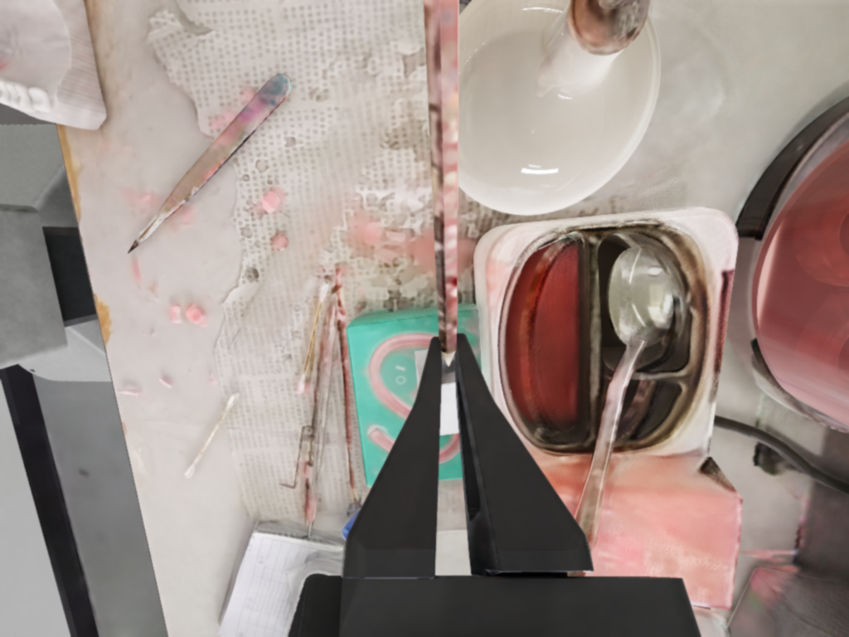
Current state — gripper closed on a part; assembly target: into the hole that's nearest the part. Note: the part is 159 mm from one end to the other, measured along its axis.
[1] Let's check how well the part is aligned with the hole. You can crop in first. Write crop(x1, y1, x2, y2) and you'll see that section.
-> crop(380, 310, 510, 440)
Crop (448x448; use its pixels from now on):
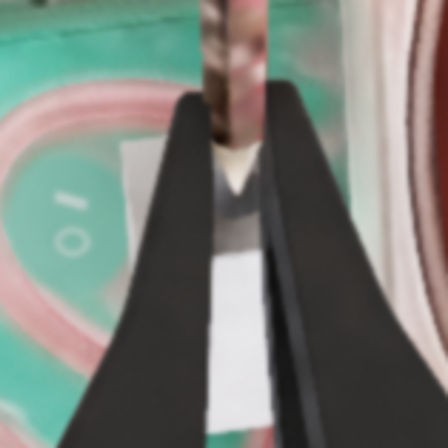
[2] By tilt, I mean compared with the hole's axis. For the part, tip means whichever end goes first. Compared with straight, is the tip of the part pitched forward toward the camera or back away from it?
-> The tip is pitched back away from the camera.
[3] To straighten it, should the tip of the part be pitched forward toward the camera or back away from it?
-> The tip should be pitched forward toward the camera.
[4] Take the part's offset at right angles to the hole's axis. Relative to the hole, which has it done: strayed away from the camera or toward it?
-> toward
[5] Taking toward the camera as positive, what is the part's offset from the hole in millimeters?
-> 6.3 mm
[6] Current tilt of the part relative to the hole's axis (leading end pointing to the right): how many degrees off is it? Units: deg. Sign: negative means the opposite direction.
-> 1.2
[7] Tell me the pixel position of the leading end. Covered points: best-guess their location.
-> (237, 192)
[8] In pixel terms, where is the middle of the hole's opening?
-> (234, 191)
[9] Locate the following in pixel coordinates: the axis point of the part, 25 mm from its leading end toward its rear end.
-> (234, 40)
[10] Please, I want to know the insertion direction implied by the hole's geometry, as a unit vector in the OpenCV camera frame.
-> [0.04, 0.75, 0.66]
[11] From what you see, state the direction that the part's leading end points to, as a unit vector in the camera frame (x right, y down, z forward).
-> [0.06, 0.72, 0.69]
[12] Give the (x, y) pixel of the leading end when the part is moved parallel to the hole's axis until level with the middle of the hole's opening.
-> (236, 231)
